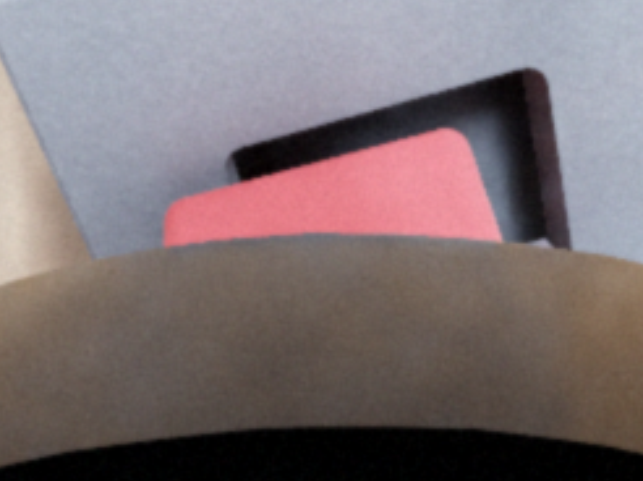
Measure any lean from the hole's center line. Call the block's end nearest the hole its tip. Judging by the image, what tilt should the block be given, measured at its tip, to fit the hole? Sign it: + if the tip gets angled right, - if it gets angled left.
-3°
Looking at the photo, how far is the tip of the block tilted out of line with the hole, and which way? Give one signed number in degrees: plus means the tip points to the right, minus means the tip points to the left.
3°
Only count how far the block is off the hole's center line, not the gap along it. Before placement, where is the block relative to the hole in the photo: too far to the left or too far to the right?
It's too far to the left.
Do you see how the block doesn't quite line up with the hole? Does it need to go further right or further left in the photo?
It needs to go further right.
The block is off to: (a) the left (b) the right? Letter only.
a
